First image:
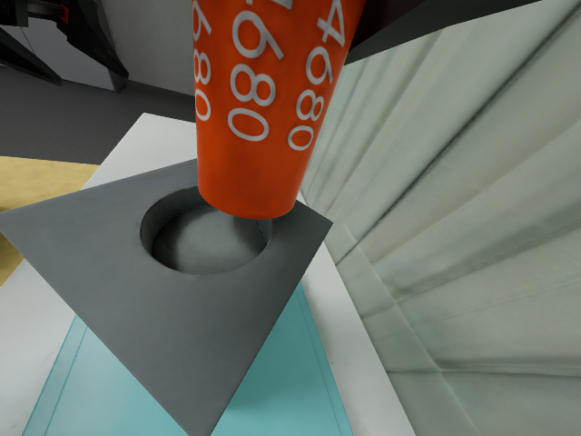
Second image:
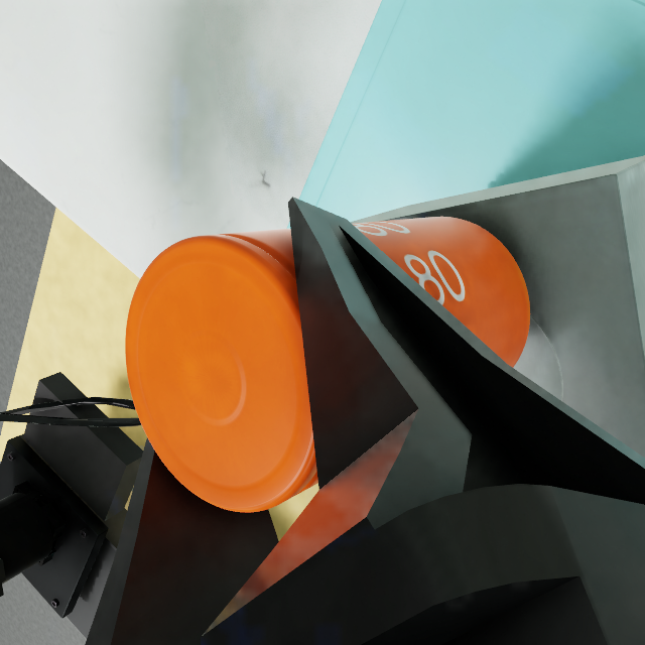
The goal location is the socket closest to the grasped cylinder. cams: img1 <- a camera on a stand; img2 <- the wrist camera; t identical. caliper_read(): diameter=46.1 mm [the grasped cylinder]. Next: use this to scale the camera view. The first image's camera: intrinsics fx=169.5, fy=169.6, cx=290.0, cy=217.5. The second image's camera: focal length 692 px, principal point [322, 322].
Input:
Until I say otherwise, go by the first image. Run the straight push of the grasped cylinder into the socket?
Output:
Not yet. Tilt the grasped cylinder's rear end 8 deg toward the camera, pivoting on its leading end. Shift the grasped cylinder 14 mm left and 15 mm toward the camera. Then push it straight in.
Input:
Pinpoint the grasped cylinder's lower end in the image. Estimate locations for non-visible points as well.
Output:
[250, 191]
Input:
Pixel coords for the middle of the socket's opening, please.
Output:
[215, 220]
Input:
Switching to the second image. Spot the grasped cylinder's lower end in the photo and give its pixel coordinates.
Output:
[442, 308]
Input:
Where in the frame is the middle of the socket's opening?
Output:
[463, 377]
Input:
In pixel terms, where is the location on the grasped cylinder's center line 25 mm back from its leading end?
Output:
[389, 324]
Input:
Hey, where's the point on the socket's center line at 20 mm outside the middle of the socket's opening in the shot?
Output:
[434, 404]
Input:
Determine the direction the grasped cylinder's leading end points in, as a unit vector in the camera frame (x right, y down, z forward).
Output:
[0.61, -0.16, 0.78]
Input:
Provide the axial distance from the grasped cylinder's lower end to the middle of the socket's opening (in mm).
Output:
7
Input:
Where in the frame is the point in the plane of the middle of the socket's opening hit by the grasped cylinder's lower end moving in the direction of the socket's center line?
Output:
[453, 302]
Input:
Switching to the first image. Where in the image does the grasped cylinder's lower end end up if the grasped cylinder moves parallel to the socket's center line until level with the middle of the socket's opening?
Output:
[248, 201]
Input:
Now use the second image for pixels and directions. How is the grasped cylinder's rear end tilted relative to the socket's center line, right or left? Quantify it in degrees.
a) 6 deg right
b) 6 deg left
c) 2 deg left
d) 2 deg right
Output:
b
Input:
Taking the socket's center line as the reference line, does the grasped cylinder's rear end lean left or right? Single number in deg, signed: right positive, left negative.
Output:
-6
